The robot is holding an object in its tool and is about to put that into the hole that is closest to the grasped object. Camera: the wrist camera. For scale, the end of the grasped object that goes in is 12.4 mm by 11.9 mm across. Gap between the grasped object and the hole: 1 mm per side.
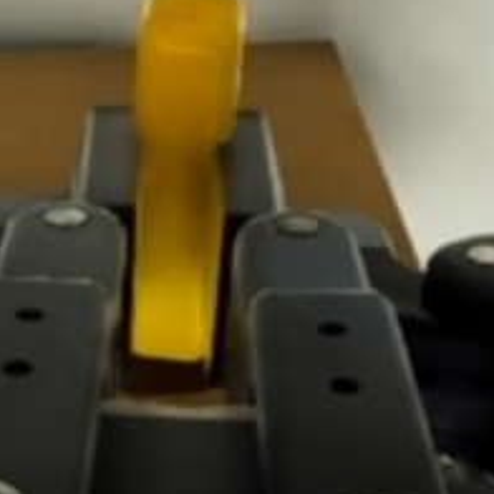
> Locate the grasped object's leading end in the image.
(169, 337)
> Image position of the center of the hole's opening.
(164, 359)
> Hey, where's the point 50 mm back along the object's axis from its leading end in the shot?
(190, 26)
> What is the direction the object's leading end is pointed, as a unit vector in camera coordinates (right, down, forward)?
[-0.02, 0.73, 0.68]
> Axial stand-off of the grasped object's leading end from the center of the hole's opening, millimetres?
1.5 mm
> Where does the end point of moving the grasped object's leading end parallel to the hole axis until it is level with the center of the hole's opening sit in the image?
(169, 345)
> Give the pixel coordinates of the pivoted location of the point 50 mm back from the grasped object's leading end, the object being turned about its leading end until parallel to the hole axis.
(185, 21)
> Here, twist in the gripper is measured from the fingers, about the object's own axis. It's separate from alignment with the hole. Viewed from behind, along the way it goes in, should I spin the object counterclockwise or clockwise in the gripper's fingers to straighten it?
counterclockwise
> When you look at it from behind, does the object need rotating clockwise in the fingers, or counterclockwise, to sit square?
counterclockwise
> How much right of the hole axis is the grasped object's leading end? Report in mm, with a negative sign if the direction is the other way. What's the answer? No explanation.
0.5
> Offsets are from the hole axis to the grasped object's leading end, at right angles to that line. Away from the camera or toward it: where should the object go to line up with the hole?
Toward it
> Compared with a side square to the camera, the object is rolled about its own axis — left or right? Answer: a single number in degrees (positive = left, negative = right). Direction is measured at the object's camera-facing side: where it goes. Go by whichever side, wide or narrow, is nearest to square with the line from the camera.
3
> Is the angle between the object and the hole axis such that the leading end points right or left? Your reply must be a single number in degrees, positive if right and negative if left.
-1
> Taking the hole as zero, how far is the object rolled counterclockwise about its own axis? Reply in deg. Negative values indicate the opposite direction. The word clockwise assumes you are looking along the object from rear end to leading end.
-13
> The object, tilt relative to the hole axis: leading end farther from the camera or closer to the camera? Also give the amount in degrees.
farther, 1°
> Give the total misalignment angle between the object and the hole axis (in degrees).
2°
